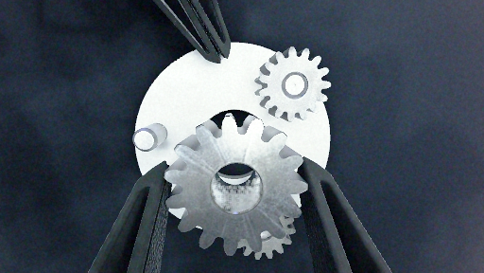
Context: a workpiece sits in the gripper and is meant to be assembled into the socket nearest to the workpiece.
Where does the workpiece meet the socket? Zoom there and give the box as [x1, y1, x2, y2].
[110, 10, 330, 230]
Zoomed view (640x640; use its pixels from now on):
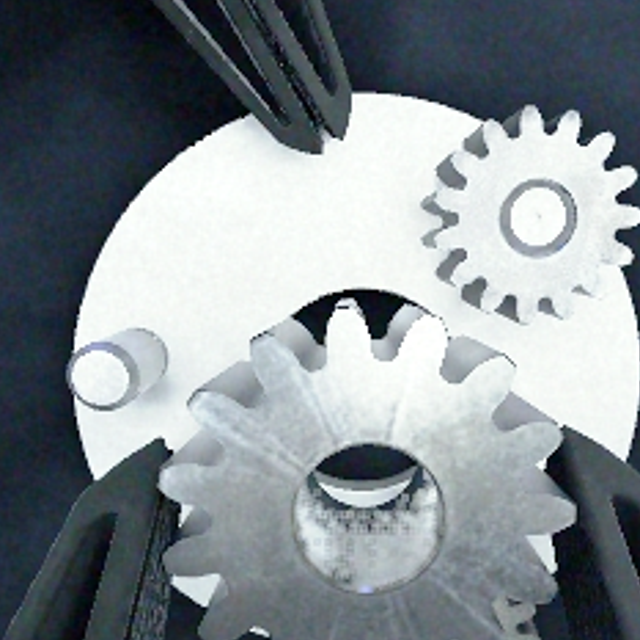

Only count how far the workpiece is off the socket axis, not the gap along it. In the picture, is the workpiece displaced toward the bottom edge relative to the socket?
No

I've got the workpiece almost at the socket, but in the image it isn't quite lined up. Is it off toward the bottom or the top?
top

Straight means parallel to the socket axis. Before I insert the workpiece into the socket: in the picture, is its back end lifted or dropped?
Lifted

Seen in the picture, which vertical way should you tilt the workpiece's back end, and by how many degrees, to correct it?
Down, 4°
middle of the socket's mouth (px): (362, 393)
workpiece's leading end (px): (364, 453)
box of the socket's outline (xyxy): [259, 288, 465, 490]
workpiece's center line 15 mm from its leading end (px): (366, 485)
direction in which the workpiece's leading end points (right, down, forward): [-0.04, -0.12, 0.99]
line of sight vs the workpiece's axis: 14°
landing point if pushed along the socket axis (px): (358, 362)
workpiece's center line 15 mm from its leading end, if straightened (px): (367, 493)
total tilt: 4°
